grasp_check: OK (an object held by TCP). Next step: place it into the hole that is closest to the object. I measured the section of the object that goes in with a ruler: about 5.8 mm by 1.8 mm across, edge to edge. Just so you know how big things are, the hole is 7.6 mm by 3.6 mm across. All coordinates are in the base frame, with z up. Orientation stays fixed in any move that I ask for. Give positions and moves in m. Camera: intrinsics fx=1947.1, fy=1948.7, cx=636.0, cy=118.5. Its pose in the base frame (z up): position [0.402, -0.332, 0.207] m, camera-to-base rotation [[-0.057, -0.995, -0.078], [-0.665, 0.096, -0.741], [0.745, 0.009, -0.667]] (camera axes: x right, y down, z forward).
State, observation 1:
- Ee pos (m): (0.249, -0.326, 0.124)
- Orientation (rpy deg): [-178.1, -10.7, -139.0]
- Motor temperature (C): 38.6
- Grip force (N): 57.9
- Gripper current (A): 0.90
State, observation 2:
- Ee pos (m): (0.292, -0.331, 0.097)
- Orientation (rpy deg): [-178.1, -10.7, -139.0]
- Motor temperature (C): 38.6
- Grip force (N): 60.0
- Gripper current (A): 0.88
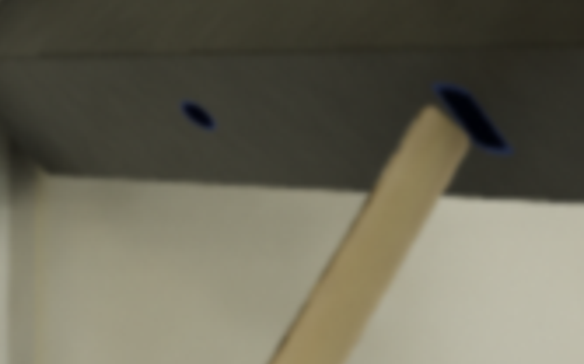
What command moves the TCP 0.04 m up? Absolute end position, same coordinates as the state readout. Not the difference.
(0.292, -0.331, 0.137)

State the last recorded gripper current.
0.88 A

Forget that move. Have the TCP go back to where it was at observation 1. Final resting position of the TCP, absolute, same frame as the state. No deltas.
(0.249, -0.326, 0.124)

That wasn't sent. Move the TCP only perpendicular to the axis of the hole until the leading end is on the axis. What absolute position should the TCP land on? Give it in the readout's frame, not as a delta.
(0.290, -0.332, 0.097)
